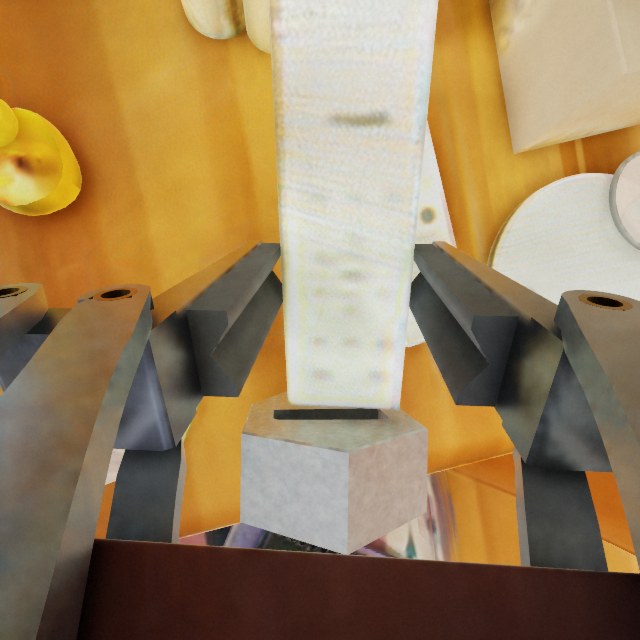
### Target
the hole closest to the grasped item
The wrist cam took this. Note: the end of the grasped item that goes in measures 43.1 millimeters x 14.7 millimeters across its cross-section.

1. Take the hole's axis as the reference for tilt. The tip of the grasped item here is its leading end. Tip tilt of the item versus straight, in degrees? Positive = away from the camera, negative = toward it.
+18°

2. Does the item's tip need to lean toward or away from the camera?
It needs to lean toward the camera.

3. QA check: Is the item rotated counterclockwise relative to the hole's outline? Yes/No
No

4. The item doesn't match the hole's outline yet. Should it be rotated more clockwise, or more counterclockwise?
It should be rotated more counterclockwise.

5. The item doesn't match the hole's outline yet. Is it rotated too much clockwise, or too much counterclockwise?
It's rotated too much clockwise.

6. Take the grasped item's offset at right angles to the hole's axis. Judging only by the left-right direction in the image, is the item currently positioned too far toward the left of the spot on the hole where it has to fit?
No

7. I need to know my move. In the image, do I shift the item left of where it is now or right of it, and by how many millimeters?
Left of it, 4.9 mm
